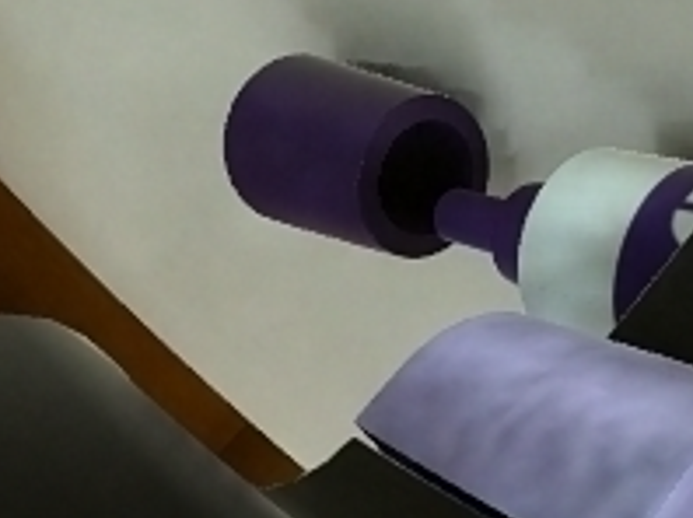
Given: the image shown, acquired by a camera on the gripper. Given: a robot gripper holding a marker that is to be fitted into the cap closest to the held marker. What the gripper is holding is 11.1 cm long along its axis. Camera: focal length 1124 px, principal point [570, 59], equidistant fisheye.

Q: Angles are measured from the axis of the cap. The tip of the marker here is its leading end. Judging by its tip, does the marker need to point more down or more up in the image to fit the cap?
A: up
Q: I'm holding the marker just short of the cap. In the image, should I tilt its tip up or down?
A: Up
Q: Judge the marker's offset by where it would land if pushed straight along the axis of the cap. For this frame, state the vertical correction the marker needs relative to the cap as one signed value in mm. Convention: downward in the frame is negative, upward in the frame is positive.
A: +2.6 mm
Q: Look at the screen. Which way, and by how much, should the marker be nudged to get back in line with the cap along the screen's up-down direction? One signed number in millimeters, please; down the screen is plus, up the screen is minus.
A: -2.6 mm
